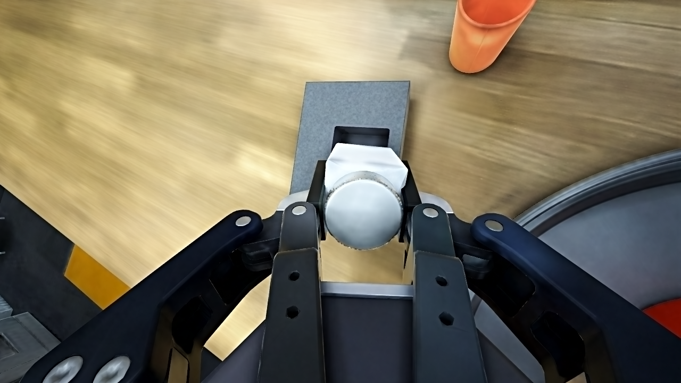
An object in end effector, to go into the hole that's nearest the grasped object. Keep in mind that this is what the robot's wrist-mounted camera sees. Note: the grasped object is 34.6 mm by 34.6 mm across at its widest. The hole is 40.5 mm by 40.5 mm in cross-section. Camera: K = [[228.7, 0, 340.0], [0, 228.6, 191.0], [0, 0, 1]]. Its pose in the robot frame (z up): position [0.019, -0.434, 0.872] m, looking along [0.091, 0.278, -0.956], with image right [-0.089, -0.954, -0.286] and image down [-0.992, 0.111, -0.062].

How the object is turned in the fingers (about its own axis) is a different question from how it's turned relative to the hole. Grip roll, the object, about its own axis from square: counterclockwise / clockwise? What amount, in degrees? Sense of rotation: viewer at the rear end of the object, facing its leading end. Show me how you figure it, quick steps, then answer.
Across its leading end, its midline runs from (334, 169) to (387, 174)
Square in the fingers, that would run from (333, 171) to (387, 172)
So it's rolled about 6° clockwise
Answer: 6 deg clockwise
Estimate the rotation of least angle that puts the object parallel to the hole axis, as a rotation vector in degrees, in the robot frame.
[-9, 25, 0]
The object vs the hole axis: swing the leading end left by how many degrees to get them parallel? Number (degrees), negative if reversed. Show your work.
Leading end at (360, 172)
50 mm back along its center line: (362, 202)
If it were straight, that would be at (337, 155)
The difference has a component of 21.6 px right
At about 2.22 px/mm, that's 21.6 / 2.22 = 9.7 mm
Its rear end leans asin(9.7 / 50) = 11° that way, so its leading end points left
Answer: -11
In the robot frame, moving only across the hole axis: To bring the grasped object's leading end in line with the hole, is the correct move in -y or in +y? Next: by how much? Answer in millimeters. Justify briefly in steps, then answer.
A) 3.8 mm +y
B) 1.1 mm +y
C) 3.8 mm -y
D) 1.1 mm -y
Move right ≈ -5.1 mm, along [-0.09, -1.00, 0.00]
Move down in the image ≈ -14.5 mm, along [-1.00, 0.09, 0.00]
y: -5.1 × -1.0 + -14.5 × 0.09 = 3.8 mm
Answer: A
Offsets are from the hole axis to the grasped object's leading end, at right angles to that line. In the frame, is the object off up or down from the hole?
down
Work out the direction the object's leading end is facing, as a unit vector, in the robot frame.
[0.42, 0.16, -0.89]
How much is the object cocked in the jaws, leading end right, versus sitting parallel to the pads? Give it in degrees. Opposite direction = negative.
0
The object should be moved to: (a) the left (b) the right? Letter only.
a
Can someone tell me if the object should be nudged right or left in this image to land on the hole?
It should be nudged left.
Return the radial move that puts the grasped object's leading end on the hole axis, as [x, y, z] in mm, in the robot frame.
[14.9, 3.8, 0.0]
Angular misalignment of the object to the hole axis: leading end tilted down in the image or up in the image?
up
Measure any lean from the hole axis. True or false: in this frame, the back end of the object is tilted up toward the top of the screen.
False
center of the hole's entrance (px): (357, 155)
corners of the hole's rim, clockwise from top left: (334, 125), (390, 128), (382, 186), (327, 179)
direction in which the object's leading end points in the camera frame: [0.07, -0.35, 0.93]
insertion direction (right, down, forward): [0.29, 0.06, 0.96]
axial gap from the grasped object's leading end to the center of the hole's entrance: 14.3 mm
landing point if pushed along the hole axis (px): (364, 174)
